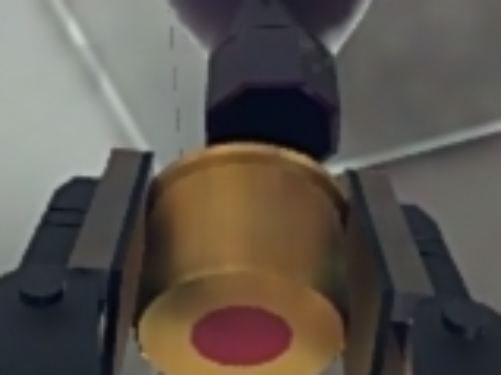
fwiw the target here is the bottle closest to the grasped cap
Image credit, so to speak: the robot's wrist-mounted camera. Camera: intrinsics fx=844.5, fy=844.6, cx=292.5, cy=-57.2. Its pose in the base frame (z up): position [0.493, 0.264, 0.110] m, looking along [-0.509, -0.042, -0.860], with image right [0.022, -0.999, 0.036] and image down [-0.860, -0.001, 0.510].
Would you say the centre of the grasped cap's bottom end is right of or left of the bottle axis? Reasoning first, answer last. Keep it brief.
Leading end at (245, 219), bottle at (272, 132)
Gap along the axis ≈ 22.3 mm
Pushed straight on, it lands at (247, 121)
Its miss has a component of 25.8 px left
Scale that way ≈ 5.55 px/mm
Offset = 25.8 / 5.55 = 4.6 mm
So: Left
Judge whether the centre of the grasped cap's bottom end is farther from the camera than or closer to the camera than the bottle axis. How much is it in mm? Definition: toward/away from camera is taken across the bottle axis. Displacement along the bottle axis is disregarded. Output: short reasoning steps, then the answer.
Leading end at (245, 219), bottle at (272, 132)
Gap along the axis ≈ 22.3 mm
Pushed straight on, it lands at (247, 121)
Its miss has a component of 12.1 px closer to the camera
Scale that way ≈ 4.15 px/mm
Offset = 12.1 / 4.15 = 2.9 mm
So: Closer, 2.9 mm
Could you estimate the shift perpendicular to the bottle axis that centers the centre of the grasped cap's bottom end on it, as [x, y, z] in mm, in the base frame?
[-2.9, -4.7, 0.0]
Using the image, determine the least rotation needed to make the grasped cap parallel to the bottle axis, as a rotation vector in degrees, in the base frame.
[1, 2, 0]
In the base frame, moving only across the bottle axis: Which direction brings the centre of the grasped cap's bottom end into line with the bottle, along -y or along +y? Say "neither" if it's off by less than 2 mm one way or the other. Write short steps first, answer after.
Move right ≈ 4.7 mm, along [0.00, -1.00, 0.00]
Move farther from the camera ≈ 2.9 mm, along [-1.00, 0.00, 0.00]
y: 4.7 × -1.0 + 2.9 × 0.0 = -4.7 mm
So: -y
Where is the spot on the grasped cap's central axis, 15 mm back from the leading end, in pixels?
(242, 304)
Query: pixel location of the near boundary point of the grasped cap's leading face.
(244, 143)
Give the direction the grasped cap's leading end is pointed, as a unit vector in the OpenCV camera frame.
[-0.02, -0.53, 0.85]
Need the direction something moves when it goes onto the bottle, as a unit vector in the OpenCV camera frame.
[-0.04, -0.51, 0.86]
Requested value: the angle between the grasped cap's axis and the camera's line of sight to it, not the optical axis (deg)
50 degrees
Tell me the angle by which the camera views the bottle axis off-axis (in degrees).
43 degrees
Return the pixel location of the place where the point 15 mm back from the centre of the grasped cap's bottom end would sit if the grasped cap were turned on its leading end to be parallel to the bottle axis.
(244, 302)
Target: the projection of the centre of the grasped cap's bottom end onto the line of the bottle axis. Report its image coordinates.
(275, 231)
